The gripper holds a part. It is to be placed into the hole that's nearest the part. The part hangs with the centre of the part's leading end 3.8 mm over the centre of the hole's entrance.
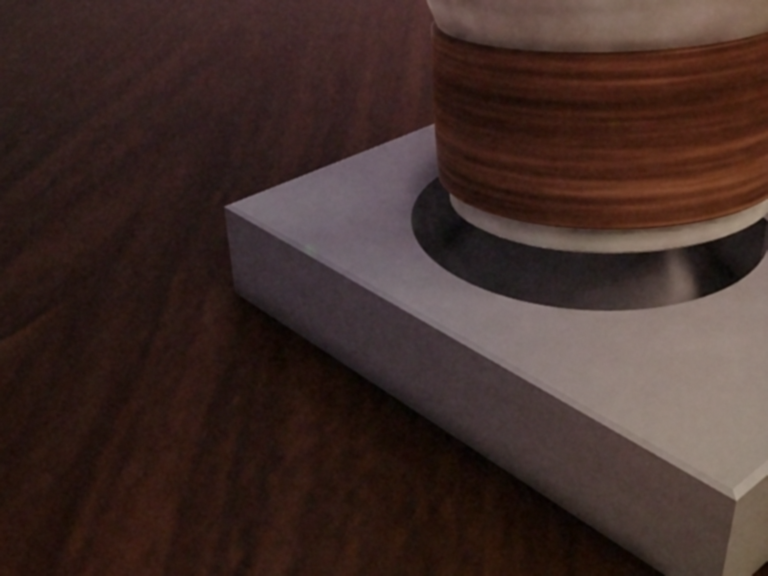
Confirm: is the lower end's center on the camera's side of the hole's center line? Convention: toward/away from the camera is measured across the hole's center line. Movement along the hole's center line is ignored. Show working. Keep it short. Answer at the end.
Lower end at [607, 194], hole at [586, 215]
Gap along the axis ≈ 3.8 mm
Pushed straight in, it lands at [605, 210]
Its miss has a component of 6.5 px away from the camera
Scale that way ≈ 2.24 px/mm
Offset = 6.5 / 2.24 = 2.9 mm
So: No

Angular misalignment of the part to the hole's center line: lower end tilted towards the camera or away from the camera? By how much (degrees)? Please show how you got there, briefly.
Lower end at [607, 194]
30 mm back along its center line: [610, 47]
If it were straight, that would be at [619, 52]
The difference has a component of 5.6 px away from the camera
At about 1.74 px/mm, that's 5.6 / 1.74 = 3.2 mm
Its rear end leans asin(3.2 / 30) = 6° that way, so its lower end points towards the camera
So: 6 deg towards

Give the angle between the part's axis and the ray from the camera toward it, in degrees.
70

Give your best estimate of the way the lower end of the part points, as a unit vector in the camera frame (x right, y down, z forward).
[0.07, 0.90, 0.42]

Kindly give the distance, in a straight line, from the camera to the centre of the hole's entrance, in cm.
22.1 cm
